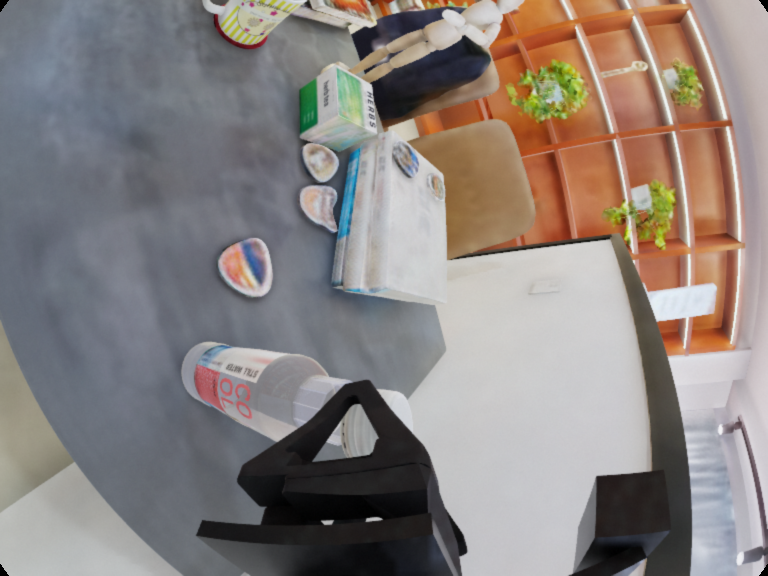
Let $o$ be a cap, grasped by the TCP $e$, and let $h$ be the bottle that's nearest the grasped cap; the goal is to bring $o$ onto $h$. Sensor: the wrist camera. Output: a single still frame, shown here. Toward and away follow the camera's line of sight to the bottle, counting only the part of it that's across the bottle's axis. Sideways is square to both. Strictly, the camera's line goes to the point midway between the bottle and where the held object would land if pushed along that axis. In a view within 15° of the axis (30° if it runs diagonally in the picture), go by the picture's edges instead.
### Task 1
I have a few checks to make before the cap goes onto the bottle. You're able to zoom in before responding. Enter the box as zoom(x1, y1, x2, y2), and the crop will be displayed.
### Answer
zoom(280, 360, 420, 500)
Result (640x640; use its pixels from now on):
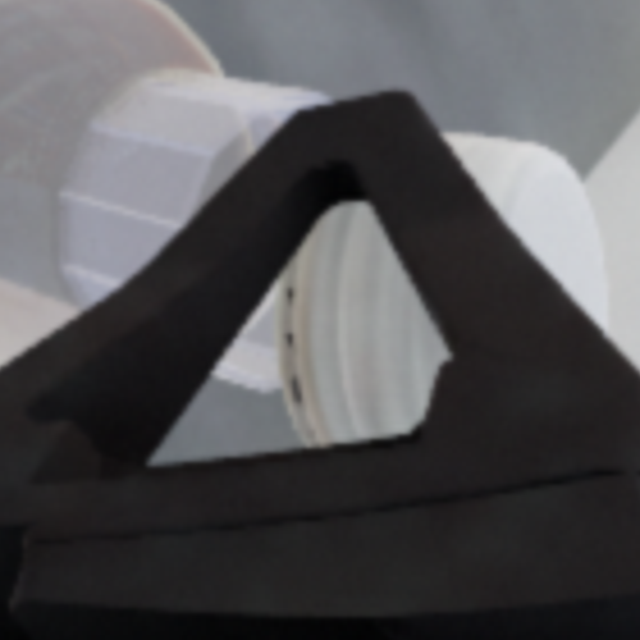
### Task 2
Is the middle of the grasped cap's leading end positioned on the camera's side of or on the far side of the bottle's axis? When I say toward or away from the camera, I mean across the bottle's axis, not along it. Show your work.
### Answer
Leading end at (357, 314), bottle at (291, 243)
Gap along the axis ≈ 5.7 mm
Pushed straight on, it lands at (321, 304)
Its miss has a component of 44.6 px away from the camera
Scale that way ≈ 5.81 px/mm
Offset = 44.6 / 5.81 = 7.7 mm
=> far side
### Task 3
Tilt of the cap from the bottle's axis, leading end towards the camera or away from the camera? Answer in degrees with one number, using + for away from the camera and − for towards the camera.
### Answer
-13
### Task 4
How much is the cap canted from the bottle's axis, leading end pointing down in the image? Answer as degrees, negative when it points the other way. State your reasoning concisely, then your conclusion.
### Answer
Leading end at (357, 314)
10 mm back along its center line: (435, 316)
If it were straight, that would be at (423, 331)
The difference has a component of 17.0 px up in the image
At about 8.63 px/mm, that's 17.0 / 8.63 = 2.0 mm
Its tail end leans asin(2.0 / 10) = 12° that way, so its leading end points down in the image
=> 12
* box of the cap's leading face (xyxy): [273, 153, 426, 474]
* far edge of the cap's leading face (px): (425, 334)
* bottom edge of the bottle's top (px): (253, 390)
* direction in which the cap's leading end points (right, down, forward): [-0.92, 0.16, 0.36]
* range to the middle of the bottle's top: 17.6 cm
